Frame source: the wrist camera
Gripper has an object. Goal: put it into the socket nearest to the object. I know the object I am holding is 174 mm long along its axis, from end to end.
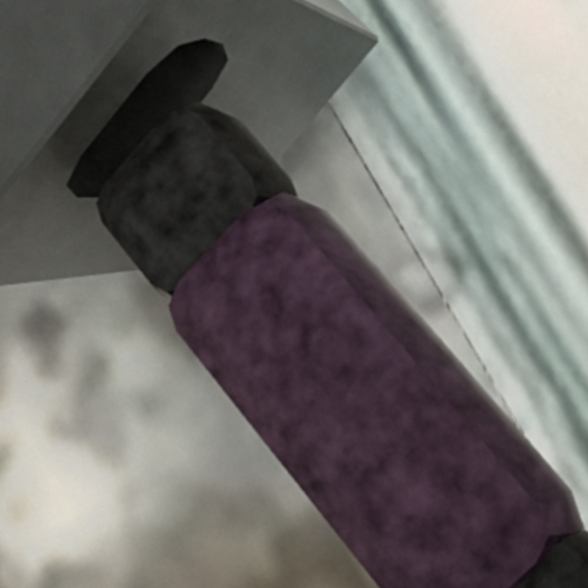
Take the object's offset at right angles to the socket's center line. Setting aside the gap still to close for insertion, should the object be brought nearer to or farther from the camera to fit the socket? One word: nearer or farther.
nearer
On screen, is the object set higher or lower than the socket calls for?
lower
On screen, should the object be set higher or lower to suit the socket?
higher
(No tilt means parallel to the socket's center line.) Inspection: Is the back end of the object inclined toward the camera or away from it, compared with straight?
The back end is inclined 10.5° toward the camera.
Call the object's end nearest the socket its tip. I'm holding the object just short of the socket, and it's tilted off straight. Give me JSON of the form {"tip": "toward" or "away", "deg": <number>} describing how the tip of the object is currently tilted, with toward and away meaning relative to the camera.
{"tip": "away", "deg": 10.5}
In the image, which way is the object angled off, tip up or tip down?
Tip up
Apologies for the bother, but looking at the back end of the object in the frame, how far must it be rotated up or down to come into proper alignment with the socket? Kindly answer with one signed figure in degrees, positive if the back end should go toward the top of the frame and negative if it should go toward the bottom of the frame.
+5.9°
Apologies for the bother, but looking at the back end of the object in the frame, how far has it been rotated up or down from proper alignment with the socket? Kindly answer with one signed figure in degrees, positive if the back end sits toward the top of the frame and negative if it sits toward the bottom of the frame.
-5.9°
